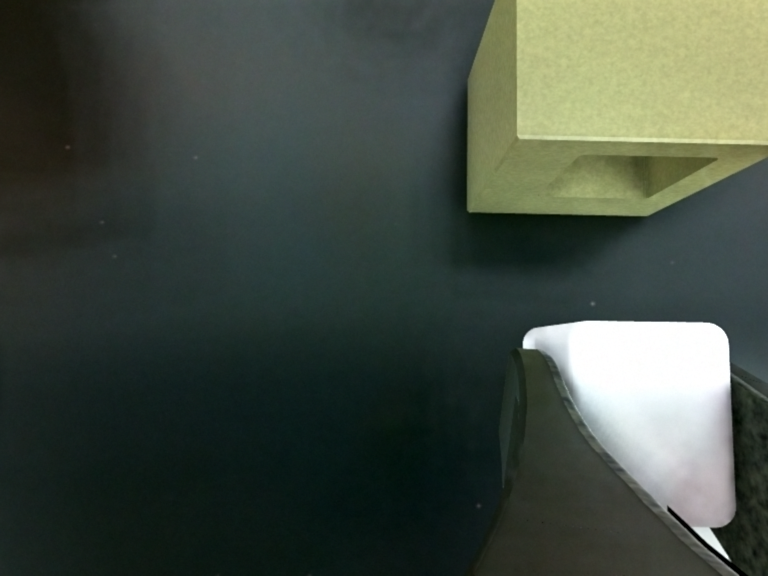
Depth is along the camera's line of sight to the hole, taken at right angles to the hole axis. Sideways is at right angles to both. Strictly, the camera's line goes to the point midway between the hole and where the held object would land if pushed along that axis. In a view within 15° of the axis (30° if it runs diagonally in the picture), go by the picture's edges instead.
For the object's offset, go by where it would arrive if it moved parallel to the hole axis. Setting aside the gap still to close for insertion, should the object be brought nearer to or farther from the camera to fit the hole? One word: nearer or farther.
farther
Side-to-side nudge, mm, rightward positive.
2 mm
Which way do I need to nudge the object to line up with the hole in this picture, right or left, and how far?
Right, 2 mm
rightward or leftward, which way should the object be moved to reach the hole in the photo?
rightward
